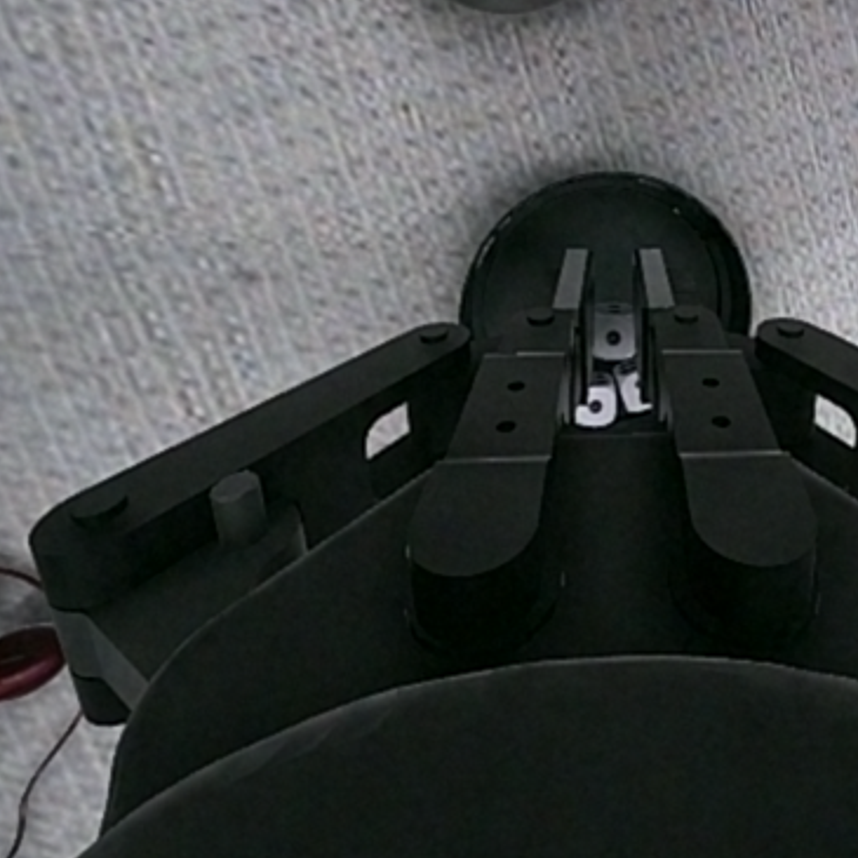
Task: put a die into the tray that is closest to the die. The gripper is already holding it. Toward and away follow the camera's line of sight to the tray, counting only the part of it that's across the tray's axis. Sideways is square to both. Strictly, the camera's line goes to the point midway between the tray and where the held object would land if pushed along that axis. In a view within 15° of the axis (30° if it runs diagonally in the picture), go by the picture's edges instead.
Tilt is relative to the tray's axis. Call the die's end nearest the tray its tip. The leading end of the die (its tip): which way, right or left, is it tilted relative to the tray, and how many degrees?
Right, 9.1°
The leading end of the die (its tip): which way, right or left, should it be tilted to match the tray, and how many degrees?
Left, 9.1°
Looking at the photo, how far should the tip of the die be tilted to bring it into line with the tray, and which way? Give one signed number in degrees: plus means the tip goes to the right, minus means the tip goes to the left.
-9.1°
